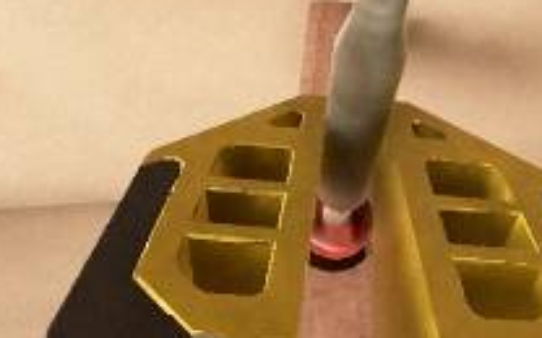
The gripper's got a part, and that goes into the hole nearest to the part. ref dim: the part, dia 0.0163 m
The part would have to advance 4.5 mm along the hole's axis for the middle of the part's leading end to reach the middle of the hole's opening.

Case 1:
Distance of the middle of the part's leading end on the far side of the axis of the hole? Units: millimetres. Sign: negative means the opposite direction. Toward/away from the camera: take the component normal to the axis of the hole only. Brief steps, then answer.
Leading end at (334, 225), hole at (331, 231)
Gap along the axis ≈ 4.5 mm
Pushed straight in, it lands at (332, 233)
Its miss has a component of 1.3 px to the near side
Scale that way ≈ 3.91 px/mm
Offset = 1.3 / 3.91 = 0.3 mm
Final answer: -0.3
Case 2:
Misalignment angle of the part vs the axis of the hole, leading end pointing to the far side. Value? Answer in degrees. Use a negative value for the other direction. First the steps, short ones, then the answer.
If it were straight, the part would be seen about 25° from end-on
It's seen about 21° from end-on
Its rear end leans 25 - 21 = 4° to the near side, so its leading end points to the far side
Final answer: 4
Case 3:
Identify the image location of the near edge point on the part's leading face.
(327, 259)
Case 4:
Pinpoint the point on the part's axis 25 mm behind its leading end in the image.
(343, 180)
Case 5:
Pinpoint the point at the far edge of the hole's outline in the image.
(338, 194)
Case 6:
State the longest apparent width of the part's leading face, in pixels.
72
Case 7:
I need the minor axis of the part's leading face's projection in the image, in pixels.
66
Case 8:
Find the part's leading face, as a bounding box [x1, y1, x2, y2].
[298, 192, 370, 259]
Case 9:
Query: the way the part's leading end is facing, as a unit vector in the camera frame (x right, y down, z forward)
[0.00, 0.47, 0.88]
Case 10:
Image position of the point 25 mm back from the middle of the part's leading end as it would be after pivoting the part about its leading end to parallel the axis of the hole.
(344, 172)
